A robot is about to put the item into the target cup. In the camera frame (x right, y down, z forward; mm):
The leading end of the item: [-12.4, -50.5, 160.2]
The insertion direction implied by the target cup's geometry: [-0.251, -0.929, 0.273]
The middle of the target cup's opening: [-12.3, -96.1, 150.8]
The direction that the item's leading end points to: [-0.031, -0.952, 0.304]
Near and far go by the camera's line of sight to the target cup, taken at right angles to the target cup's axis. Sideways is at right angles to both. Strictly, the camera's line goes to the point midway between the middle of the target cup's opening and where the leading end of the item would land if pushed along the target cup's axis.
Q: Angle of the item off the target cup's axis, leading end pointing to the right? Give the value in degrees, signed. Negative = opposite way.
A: 12
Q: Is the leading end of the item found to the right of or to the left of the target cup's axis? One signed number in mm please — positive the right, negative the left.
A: -13.2
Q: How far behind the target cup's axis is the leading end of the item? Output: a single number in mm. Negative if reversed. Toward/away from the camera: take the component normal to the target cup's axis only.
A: 20.3
